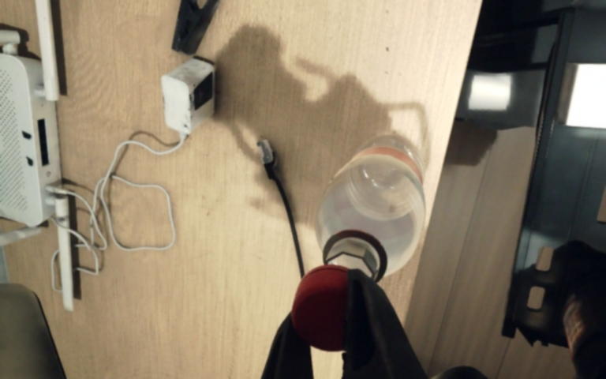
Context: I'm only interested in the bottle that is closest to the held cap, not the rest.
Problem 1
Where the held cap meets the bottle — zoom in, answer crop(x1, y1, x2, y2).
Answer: crop(270, 220, 410, 360)
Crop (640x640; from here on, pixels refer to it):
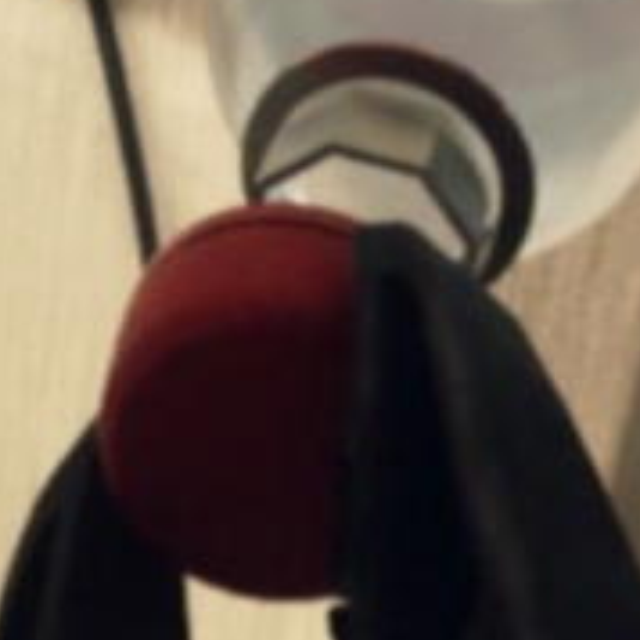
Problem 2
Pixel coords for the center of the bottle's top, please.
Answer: (356, 254)
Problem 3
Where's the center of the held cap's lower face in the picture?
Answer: (290, 353)
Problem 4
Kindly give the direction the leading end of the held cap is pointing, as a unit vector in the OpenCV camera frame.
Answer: [0.18, -0.30, 0.94]
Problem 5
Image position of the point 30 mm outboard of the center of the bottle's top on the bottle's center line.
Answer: (291, 424)
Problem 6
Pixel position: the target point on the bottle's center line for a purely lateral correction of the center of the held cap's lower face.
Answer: (303, 393)
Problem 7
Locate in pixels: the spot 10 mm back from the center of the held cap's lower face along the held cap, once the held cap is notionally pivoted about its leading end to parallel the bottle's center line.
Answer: (264, 418)
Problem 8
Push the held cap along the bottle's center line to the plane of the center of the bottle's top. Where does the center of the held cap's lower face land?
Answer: (345, 219)
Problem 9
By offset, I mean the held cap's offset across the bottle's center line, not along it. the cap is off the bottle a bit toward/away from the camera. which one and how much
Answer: toward, 3.4 mm
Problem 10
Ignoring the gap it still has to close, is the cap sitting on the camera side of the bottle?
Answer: Yes
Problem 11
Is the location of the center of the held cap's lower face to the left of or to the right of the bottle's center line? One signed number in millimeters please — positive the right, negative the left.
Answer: -2.4
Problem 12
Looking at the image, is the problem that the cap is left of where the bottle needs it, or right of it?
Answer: It's left of it.
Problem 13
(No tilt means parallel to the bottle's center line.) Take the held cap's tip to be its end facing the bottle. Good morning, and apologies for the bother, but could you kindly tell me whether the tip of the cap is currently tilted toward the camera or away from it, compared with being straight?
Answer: Away
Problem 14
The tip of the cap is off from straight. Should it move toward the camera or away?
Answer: toward
